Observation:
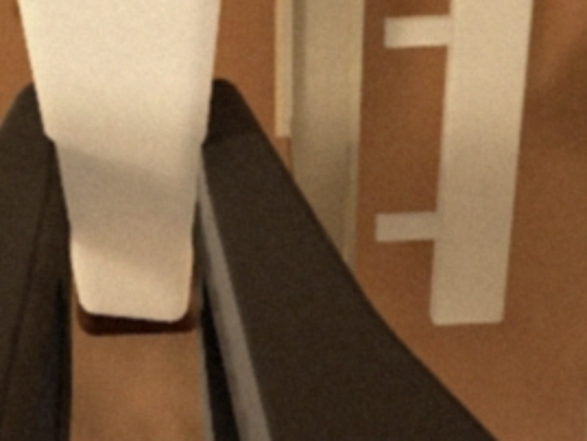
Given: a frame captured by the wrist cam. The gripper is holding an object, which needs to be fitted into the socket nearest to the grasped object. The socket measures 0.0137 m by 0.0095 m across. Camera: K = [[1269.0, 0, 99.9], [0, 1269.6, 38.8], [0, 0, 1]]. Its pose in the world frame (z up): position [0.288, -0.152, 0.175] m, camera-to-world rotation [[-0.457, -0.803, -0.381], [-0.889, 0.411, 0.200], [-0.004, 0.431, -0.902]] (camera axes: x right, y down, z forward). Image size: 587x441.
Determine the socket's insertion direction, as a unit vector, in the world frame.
[-0.78, 0.35, -0.52]
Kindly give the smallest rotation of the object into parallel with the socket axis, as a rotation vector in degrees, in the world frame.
[3, 7, 0]
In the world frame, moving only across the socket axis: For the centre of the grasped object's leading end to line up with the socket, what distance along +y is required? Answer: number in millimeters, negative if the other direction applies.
-0.3
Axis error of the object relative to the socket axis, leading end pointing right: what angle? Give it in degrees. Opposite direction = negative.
0
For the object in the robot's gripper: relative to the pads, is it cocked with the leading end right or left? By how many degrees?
0°
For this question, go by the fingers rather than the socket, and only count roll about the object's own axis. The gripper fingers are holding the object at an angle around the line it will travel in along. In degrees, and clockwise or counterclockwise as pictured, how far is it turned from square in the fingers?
7 degrees, clockwise
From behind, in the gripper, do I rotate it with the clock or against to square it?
against
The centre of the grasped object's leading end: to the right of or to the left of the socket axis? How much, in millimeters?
0.4 mm left
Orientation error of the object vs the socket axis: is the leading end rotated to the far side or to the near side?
far side
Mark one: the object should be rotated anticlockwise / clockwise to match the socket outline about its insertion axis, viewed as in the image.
anticlockwise
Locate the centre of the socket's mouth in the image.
[139, 292]
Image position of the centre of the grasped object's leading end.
[135, 286]
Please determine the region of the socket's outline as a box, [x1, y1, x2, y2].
[75, 249, 205, 336]
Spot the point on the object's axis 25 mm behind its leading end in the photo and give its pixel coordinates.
[132, 215]
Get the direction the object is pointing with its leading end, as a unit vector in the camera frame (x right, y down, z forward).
[0.04, 0.43, 0.90]
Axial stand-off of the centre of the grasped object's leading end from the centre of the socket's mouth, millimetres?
0.8 mm
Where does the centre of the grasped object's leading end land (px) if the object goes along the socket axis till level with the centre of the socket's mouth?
[135, 289]
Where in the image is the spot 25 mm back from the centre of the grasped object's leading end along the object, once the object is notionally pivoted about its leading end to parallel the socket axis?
[129, 181]
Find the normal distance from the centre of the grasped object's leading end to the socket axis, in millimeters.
0.5
